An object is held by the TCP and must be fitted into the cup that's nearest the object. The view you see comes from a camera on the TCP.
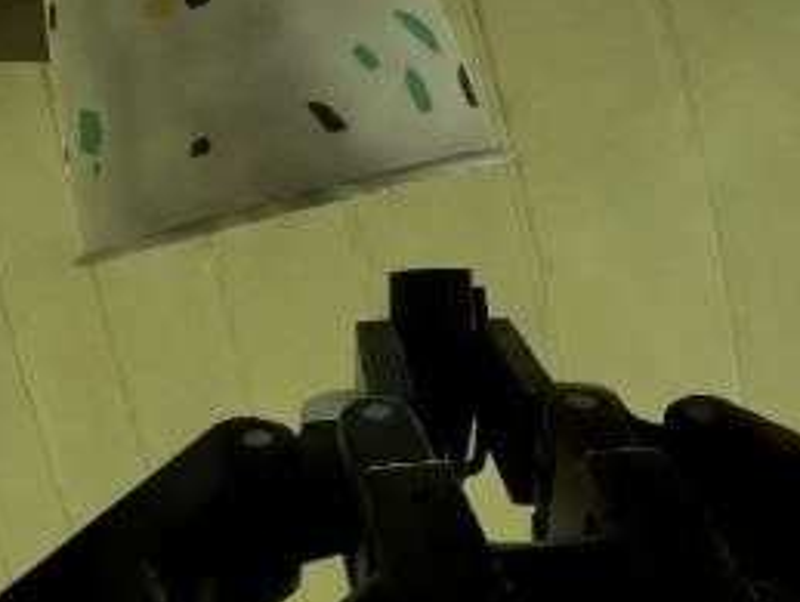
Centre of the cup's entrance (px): (289, 211)
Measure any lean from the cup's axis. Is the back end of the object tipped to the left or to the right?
left
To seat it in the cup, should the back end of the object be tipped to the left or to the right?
right
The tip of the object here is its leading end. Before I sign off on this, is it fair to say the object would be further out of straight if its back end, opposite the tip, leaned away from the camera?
No
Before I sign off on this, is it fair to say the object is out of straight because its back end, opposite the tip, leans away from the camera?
No
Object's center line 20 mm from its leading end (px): (432, 368)
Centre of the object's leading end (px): (429, 270)
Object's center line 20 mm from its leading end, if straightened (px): (450, 364)
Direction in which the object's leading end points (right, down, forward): [-0.04, -0.99, -0.10]
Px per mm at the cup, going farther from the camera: 0.4
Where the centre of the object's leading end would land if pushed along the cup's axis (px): (409, 182)
